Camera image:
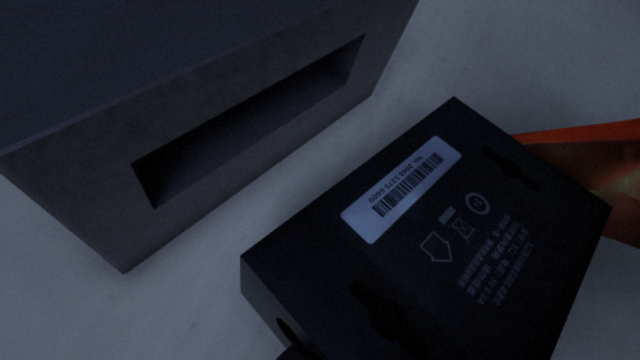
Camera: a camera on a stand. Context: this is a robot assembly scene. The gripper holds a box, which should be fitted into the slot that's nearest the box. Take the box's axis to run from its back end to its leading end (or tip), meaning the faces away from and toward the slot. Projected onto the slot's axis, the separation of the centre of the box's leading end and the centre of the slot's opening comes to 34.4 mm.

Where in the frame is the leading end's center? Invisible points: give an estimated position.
(361, 180)
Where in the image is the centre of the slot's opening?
(271, 111)
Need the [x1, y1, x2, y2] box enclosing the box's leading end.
[239, 95, 453, 292]
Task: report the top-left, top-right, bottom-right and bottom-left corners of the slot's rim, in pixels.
(130, 163), (365, 32), (345, 84), (153, 209)
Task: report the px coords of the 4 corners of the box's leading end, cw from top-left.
(239, 255), (453, 95), (421, 143), (240, 292)
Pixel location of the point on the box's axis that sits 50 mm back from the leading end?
(520, 322)
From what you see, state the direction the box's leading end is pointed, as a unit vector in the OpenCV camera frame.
[-0.69, -0.65, 0.31]
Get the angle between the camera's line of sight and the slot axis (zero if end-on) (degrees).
64°
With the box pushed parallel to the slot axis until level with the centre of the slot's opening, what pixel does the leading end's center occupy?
(277, 103)
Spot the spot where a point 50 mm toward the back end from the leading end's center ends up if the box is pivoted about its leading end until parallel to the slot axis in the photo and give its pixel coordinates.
(510, 316)
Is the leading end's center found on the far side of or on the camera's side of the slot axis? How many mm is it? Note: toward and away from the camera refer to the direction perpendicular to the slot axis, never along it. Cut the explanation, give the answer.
camera's side, 0.8 mm
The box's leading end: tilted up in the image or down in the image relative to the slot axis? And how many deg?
0°
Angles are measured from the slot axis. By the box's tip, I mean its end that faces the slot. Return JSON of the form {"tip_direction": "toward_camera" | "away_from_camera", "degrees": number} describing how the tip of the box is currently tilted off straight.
{"tip_direction": "away_from_camera", "degrees": 6}
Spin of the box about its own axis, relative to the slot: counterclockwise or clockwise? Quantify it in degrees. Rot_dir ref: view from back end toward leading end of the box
clockwise, 3°
